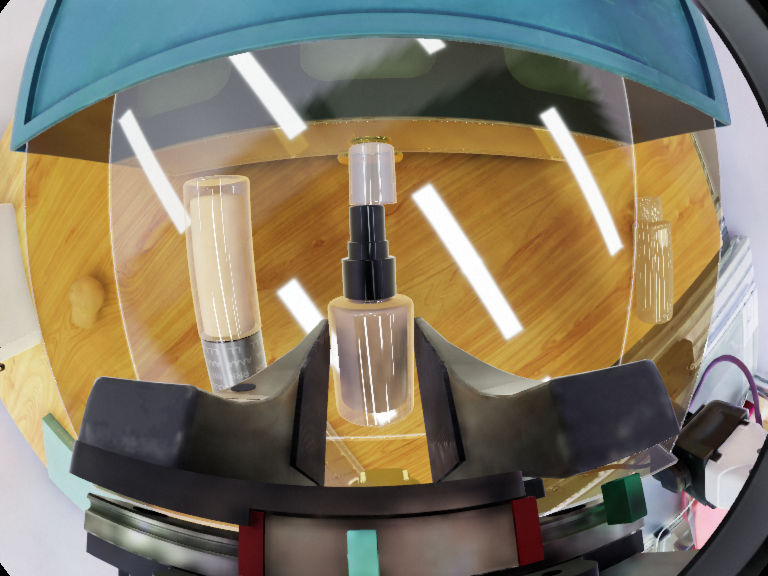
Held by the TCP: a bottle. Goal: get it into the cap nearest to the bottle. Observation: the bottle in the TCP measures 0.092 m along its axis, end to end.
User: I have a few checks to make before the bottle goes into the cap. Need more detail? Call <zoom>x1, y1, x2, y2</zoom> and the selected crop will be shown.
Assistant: <zoom>300, 130, 480, 310</zoom>
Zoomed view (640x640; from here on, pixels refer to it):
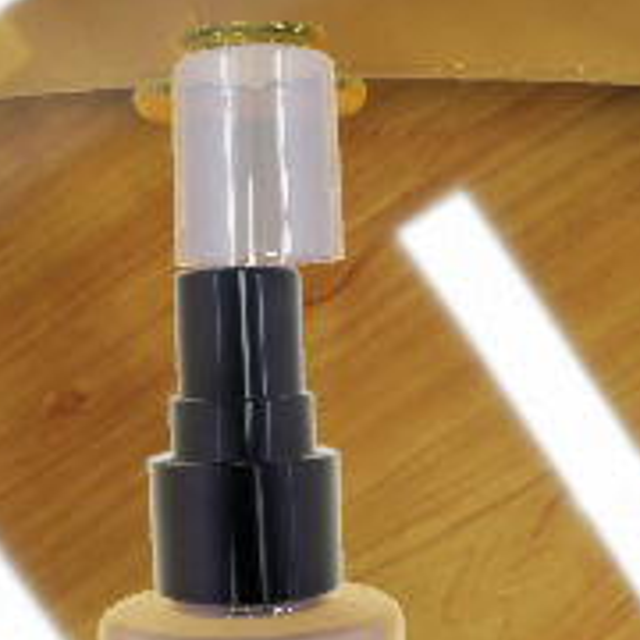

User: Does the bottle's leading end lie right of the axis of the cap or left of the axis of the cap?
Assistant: left

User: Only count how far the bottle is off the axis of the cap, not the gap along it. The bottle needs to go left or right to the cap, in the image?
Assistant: Right

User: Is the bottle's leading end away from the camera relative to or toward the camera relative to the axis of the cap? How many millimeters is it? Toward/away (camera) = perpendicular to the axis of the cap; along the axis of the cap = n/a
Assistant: Hard to tell from this view: probably between 7 mm toward and 22 mm away. A closer look or another angle would help.

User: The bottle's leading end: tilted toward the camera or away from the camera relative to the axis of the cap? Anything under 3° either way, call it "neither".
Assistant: neither
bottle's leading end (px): (236, 269)
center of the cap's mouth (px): (259, 261)
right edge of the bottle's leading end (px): (299, 267)
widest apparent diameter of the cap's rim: 152 px
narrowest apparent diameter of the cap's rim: 9 px
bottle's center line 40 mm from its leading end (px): (249, 606)
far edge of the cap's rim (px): (259, 265)
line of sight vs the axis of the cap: 87°
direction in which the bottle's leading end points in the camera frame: [-0.03, -0.98, -0.18]
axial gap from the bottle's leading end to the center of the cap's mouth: 1 mm
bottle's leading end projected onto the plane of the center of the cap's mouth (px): (236, 262)
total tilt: 1°
